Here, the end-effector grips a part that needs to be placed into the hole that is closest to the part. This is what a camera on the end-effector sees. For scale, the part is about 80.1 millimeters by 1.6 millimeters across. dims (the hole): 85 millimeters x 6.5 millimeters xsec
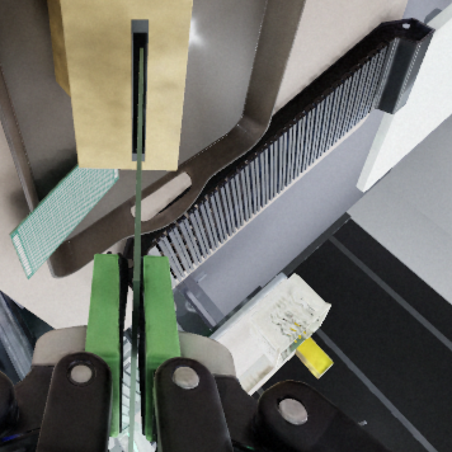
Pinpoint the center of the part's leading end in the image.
x=139, y=122
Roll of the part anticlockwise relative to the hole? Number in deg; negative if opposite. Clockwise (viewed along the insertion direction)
-1
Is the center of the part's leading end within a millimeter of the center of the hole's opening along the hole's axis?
no
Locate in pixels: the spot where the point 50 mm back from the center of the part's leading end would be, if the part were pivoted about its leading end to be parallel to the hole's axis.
x=139, y=216
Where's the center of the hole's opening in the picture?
x=139, y=99
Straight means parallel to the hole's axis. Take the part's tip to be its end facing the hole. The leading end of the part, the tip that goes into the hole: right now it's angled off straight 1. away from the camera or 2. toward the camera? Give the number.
1
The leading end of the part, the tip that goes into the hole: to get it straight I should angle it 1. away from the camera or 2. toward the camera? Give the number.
2
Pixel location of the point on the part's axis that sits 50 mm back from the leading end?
x=137, y=197
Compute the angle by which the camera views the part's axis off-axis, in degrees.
35°
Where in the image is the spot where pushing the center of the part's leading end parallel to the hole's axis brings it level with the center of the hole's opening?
x=139, y=100
